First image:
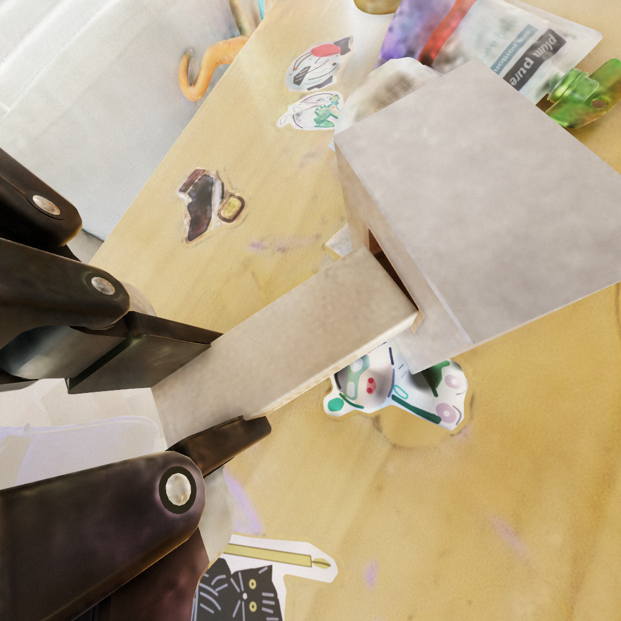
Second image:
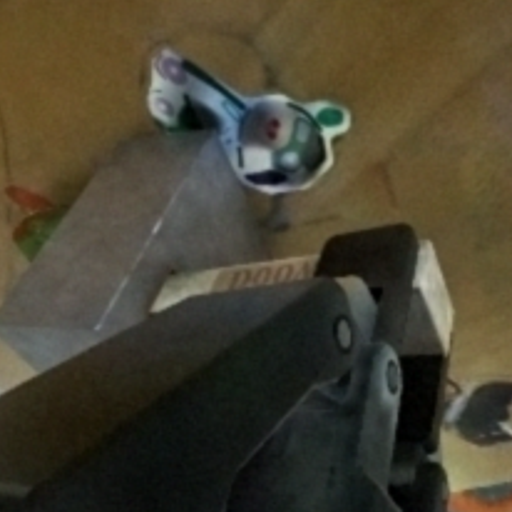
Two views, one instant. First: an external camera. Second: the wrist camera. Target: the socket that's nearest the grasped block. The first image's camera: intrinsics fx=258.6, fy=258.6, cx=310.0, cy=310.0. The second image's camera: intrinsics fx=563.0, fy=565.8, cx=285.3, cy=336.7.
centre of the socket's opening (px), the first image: [390, 278]
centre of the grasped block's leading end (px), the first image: [388, 284]
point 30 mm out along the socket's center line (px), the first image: [300, 321]
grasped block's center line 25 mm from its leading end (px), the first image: [316, 331]
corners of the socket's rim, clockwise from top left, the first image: [368, 227], [419, 309], [410, 326], [369, 256]
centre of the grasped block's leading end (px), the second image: [182, 321]
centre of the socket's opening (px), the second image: [182, 322]
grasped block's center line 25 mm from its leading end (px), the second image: [253, 315]
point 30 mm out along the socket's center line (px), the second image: [272, 325]
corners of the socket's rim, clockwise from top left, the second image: [172, 268], [211, 328], [191, 372], [148, 314]
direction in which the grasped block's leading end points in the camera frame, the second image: [-0.87, 0.05, 0.50]
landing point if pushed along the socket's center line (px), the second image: [177, 321]
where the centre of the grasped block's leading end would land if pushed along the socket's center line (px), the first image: [393, 282]
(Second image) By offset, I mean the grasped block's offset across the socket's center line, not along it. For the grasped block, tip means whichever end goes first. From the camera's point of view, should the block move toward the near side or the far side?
Toward the far side.
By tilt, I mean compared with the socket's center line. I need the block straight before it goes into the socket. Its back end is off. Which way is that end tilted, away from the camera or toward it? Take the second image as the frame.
Toward the camera.
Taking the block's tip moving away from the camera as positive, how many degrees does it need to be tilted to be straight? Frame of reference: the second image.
-5°
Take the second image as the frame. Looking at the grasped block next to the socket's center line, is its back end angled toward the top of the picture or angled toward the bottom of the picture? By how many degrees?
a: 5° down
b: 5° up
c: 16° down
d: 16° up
b
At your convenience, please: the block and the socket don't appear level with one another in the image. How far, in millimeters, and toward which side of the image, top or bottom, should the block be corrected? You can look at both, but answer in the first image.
Toward the top, 1.4 mm
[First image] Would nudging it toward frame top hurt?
No
